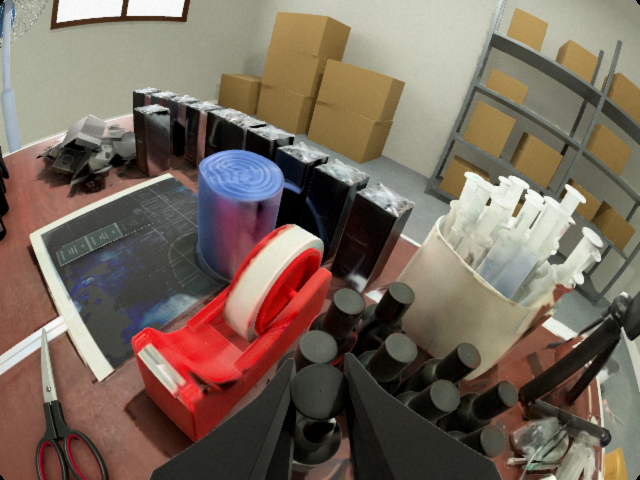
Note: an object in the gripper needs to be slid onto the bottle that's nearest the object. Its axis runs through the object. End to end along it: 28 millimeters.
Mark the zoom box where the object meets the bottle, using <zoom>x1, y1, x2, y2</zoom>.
<zoom>280, 340, 380, 440</zoom>
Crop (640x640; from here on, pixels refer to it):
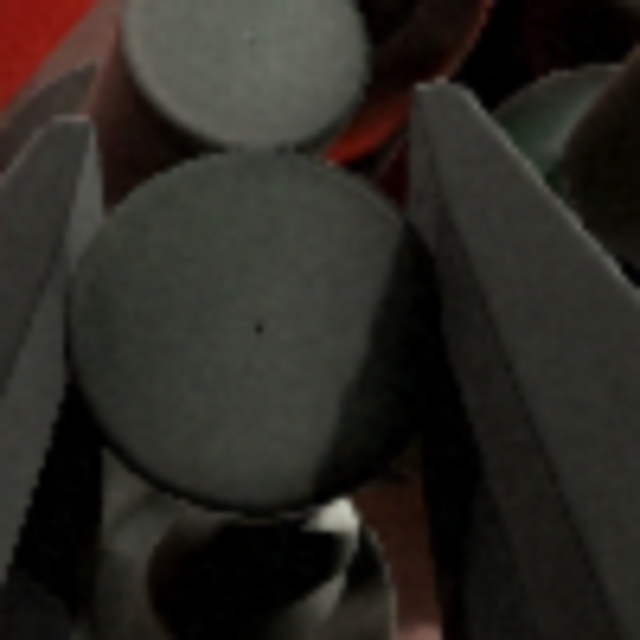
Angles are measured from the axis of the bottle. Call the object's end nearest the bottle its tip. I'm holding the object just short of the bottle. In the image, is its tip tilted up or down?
Up
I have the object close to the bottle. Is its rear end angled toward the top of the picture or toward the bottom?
Bottom
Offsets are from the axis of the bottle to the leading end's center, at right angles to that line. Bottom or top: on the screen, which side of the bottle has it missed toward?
top
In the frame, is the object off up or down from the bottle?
up
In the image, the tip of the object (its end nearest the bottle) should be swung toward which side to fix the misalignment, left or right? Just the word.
left
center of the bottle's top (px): [296, 531]
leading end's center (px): [258, 377]
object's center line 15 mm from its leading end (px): [257, 354]
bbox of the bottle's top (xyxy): [234, 474, 358, 588]
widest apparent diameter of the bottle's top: 125 px
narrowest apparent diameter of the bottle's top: 113 px
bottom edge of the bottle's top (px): [297, 589]
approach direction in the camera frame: [-0.24, 0.77, 0.60]
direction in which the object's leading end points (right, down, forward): [0.00, 0.63, 0.78]
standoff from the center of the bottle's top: 10 mm
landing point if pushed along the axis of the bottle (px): [226, 416]
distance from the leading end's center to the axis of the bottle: 10 mm
